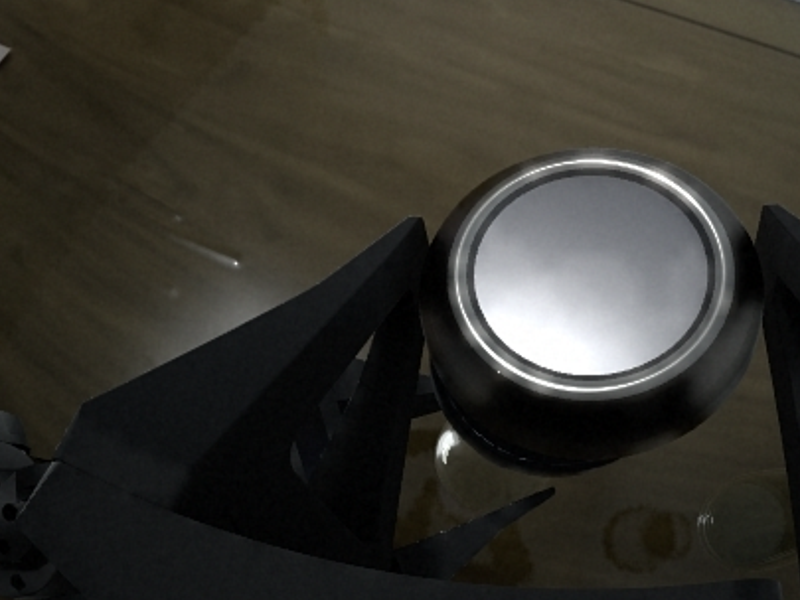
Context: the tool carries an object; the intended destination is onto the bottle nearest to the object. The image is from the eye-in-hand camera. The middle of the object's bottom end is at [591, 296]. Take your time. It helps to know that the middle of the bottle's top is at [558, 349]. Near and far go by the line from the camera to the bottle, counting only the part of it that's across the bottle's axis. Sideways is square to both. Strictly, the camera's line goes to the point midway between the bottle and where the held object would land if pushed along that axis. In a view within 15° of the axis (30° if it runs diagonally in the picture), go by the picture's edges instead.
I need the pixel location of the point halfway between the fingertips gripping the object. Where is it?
[591, 240]
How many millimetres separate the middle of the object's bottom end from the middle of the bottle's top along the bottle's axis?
31.3 mm
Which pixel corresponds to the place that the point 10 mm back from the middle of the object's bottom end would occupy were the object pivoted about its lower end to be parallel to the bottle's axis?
[604, 274]
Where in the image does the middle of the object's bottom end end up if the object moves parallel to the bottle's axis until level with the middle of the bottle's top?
[561, 349]
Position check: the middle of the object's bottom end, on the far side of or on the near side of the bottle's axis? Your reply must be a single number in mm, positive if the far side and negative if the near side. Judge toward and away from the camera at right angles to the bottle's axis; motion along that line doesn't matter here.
0.3
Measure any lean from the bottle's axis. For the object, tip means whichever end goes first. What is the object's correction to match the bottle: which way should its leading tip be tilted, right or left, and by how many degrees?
Left, 13 degrees
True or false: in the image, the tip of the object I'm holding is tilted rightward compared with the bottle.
True
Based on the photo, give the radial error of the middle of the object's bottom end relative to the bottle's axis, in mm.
0.6 mm
